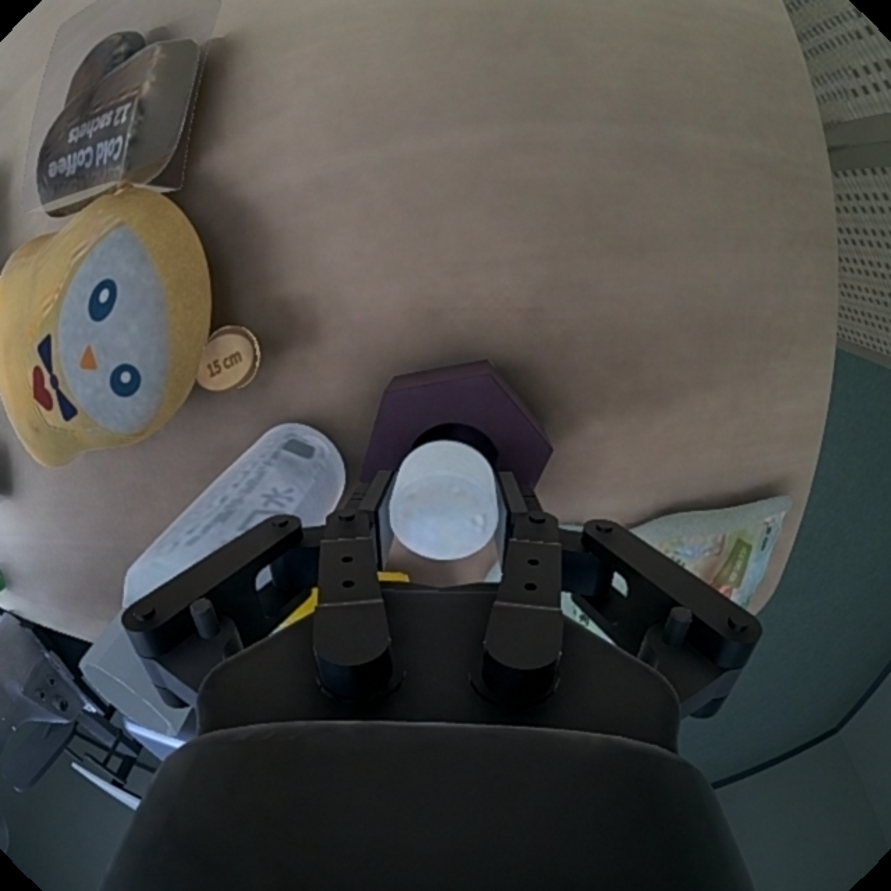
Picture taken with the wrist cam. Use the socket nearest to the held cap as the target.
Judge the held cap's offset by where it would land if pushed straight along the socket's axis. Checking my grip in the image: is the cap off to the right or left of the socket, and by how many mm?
Left, 2.4 mm
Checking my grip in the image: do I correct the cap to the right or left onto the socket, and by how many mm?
Right, 2.4 mm
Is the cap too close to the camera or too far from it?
Too far
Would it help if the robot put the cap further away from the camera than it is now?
No
